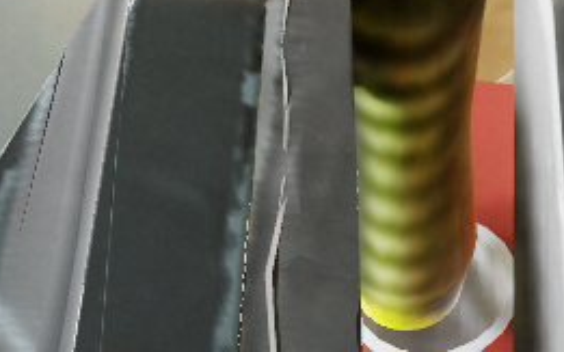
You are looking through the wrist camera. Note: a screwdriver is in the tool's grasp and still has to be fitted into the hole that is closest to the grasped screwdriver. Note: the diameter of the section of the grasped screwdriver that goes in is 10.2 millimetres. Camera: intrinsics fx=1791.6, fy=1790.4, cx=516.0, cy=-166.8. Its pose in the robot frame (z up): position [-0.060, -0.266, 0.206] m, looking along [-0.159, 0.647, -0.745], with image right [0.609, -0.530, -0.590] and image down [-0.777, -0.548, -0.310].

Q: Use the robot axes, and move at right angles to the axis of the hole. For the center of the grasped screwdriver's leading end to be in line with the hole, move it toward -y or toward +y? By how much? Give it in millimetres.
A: -y, 0.7 mm

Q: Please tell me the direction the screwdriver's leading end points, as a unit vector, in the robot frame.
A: [-0.71, 0.02, -0.70]

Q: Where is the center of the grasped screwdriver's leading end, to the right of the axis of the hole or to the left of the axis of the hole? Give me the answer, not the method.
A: Left

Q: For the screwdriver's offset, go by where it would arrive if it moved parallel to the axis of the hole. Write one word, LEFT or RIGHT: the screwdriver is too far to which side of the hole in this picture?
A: LEFT

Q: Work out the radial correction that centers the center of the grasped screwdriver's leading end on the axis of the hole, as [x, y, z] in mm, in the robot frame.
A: [1.1, -0.7, -1.0]

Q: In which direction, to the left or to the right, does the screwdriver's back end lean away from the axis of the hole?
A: Right

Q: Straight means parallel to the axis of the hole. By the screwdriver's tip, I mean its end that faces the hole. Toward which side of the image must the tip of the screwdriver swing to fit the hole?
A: Right

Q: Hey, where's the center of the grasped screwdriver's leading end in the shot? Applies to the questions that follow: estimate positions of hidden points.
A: (408, 285)

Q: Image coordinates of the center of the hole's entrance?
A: (429, 286)

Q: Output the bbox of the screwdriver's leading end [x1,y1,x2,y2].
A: [351, 239, 464, 332]

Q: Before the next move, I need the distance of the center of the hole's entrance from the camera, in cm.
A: 14.1 cm

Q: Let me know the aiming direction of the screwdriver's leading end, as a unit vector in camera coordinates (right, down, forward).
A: [-0.03, 0.76, 0.65]

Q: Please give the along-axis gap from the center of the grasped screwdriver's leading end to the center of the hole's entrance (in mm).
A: 0.5 mm

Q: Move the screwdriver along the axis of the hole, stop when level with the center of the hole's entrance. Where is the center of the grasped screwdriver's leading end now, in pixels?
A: (408, 288)
